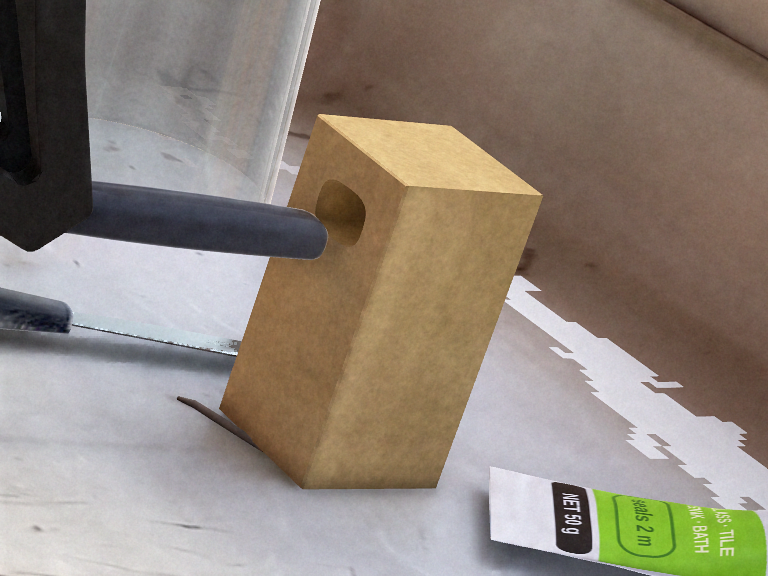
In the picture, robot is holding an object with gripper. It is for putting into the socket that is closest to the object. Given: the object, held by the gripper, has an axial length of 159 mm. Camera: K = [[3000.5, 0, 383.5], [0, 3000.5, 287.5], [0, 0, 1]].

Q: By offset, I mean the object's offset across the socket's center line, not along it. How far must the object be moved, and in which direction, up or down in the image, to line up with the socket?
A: 4.8 mm up
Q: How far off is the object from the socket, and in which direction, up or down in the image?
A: 4.8 mm down
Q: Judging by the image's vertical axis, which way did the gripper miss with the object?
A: Down
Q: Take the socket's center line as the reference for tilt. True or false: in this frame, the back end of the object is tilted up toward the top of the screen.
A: True
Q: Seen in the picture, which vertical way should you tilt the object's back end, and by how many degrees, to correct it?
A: Down, 3°
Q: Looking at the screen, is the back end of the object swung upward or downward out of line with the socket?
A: upward
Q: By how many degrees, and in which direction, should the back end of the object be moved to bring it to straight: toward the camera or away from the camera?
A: 10°, toward the camera
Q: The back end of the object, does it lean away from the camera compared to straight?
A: Yes
